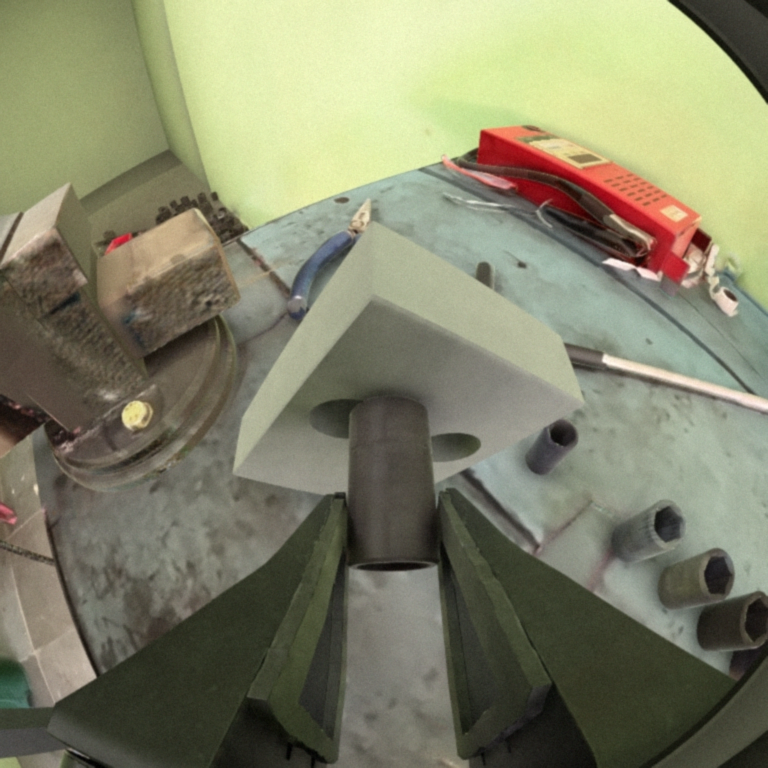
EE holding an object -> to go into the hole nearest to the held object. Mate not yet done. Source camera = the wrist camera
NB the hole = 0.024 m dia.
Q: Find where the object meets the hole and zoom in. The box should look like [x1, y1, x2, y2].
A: [190, 260, 540, 610]
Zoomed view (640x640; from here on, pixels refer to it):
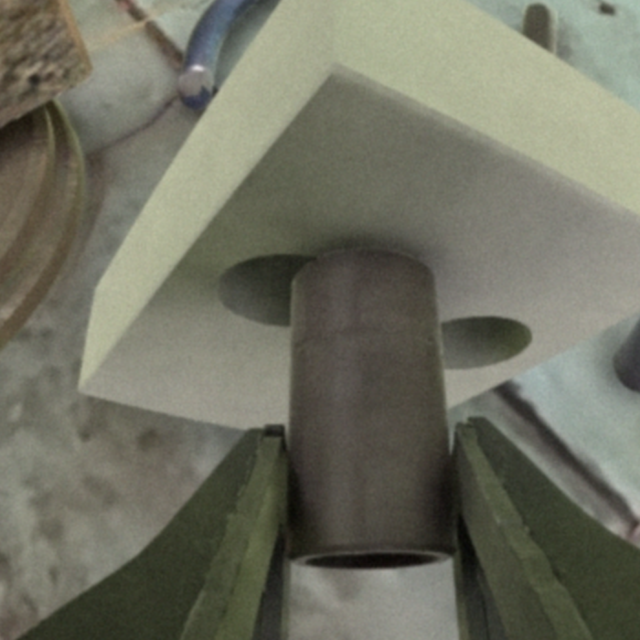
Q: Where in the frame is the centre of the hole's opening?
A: (289, 294)
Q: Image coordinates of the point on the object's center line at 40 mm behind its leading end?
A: (371, 544)
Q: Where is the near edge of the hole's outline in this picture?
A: (286, 253)
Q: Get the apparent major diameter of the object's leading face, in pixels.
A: 143 px
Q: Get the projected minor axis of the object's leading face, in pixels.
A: 73 px
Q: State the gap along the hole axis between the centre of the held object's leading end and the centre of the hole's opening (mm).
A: 1.2 mm
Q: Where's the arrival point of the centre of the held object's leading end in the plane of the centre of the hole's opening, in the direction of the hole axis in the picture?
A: (363, 275)
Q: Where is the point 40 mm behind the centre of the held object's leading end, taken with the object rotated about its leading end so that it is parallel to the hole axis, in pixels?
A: (372, 544)
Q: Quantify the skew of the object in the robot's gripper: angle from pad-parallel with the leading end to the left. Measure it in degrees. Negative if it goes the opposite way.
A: 0
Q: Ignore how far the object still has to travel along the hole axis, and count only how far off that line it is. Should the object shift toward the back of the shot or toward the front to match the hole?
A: Toward the back
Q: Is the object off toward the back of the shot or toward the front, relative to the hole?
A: Toward the front
